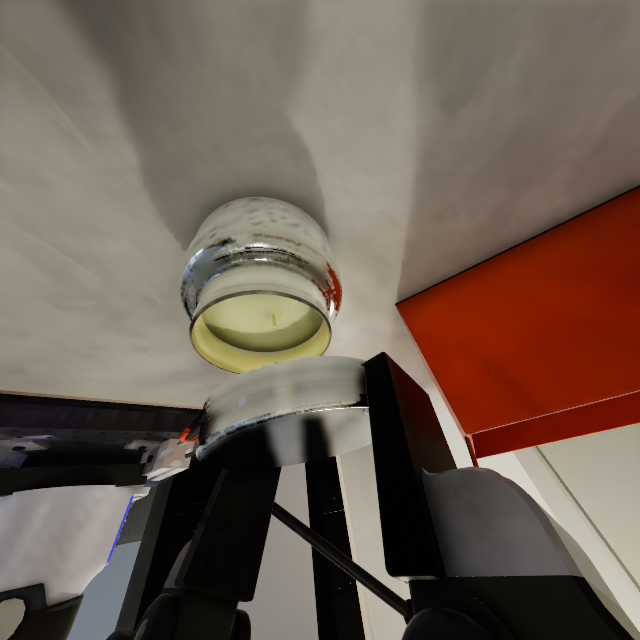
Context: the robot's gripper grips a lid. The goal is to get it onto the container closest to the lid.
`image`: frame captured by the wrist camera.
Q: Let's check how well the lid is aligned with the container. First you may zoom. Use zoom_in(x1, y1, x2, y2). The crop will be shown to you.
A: zoom_in(60, 130, 420, 490)
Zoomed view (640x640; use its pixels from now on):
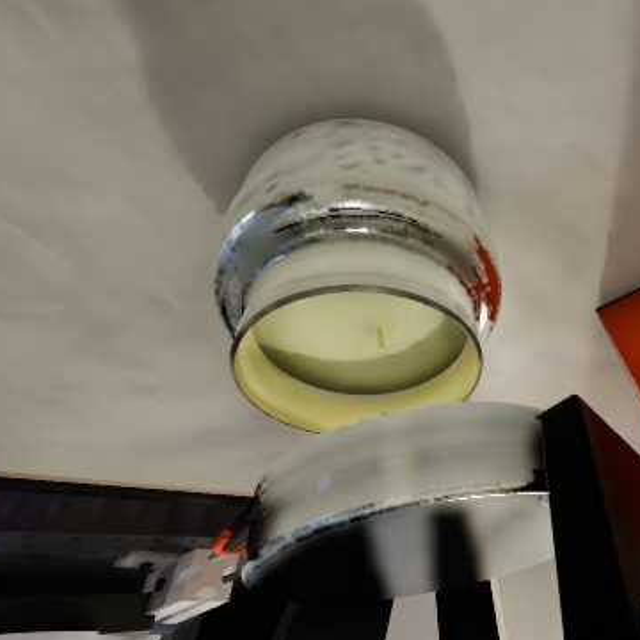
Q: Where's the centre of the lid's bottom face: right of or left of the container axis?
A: right
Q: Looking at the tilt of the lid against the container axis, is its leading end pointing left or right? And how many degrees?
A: 2° left
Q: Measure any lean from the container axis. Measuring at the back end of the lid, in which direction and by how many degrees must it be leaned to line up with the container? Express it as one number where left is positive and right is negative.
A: +2°
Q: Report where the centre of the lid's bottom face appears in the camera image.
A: (432, 488)
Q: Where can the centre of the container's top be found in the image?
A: (365, 380)
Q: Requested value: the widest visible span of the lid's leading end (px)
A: 334
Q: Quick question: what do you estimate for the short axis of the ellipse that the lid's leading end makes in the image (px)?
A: 131
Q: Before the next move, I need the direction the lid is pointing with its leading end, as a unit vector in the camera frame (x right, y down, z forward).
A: [-0.17, -0.73, 0.66]
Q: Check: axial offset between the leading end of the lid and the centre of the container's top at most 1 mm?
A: no
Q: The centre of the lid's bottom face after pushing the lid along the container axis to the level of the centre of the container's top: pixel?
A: (422, 375)
